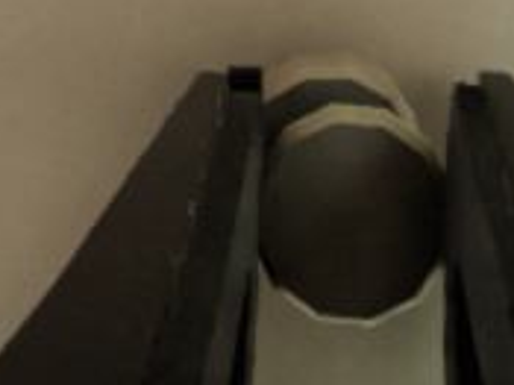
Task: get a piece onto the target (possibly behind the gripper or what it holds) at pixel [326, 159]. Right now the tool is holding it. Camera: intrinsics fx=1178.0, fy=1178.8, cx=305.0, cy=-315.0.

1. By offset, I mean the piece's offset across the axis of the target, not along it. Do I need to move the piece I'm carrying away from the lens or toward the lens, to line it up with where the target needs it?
I need to move it toward the lens.

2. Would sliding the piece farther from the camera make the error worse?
Yes

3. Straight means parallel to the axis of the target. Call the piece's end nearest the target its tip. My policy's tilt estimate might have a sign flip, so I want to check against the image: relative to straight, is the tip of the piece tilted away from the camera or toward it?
The tip is tilted away from the camera.

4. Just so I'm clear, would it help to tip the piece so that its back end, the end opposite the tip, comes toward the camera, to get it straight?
No
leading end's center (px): (351, 202)
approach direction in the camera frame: [-0.09, -0.12, 0.99]
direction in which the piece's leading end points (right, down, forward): [0.03, 0.14, 0.99]
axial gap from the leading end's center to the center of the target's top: 3.6 mm
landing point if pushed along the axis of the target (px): (346, 179)
